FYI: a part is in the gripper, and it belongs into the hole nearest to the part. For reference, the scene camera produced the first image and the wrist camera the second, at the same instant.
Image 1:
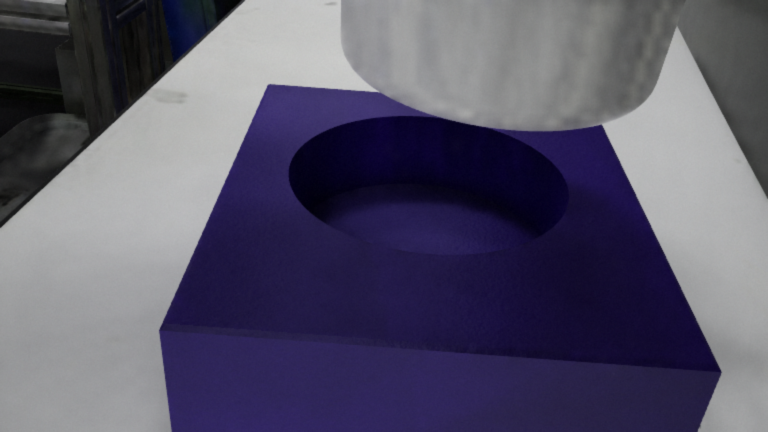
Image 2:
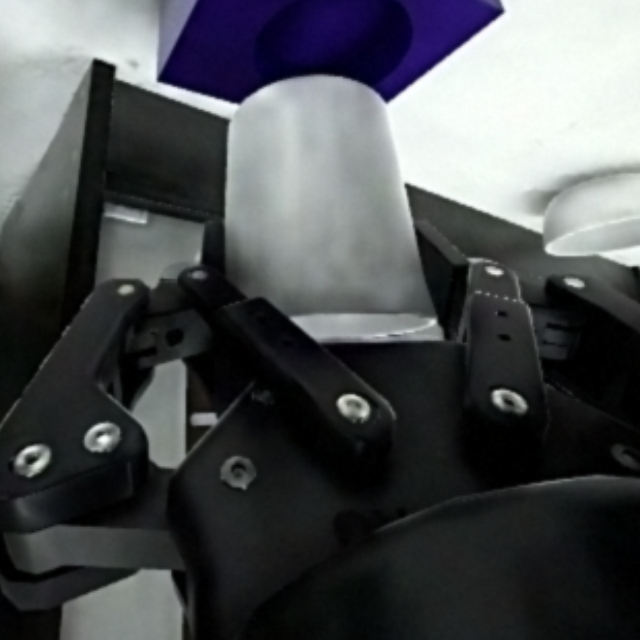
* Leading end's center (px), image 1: (492, 71)
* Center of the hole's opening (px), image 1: (428, 174)
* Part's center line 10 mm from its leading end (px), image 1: (501, 24)
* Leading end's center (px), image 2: (306, 120)
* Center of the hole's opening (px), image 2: (330, 52)
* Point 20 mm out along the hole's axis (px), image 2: (336, 91)
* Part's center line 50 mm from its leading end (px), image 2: (316, 238)
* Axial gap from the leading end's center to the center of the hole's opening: 30.0 mm
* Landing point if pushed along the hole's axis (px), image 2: (300, 62)
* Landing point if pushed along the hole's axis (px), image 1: (474, 196)
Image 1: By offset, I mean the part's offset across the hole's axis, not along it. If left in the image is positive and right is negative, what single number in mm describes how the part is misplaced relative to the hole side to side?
-11.1 mm
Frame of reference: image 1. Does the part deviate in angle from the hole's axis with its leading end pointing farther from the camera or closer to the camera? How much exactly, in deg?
0°
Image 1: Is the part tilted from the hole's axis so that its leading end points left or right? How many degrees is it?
Left, 1°
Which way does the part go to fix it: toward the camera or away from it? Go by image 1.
Away from the camera, 7.6 mm.
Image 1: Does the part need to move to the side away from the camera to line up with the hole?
Yes
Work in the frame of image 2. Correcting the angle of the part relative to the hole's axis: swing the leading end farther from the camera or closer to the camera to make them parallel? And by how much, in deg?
Farther, 1°
